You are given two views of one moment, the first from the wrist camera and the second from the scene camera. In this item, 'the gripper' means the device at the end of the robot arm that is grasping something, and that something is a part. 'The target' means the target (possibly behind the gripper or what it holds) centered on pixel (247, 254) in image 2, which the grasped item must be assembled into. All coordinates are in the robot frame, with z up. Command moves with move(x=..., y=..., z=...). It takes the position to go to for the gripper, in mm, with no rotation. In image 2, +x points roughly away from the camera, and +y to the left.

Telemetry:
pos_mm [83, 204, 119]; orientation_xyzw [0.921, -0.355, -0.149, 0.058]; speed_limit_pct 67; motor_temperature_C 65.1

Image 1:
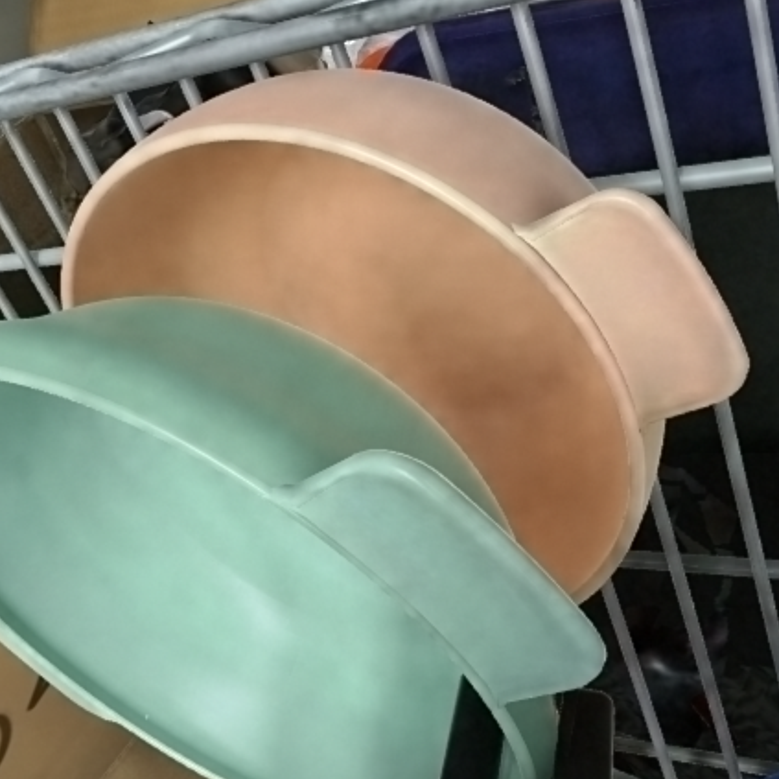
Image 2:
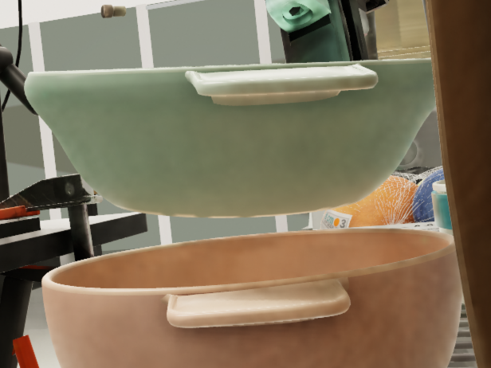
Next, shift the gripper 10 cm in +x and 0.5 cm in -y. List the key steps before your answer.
Now at [83, 204, 119]
Move by [100, -5, 0]
x: 83 + 100 = 183
y: 204 - 5 = 199
z: 119 + 0 = 119
=> move(x=183, y=199, z=119)
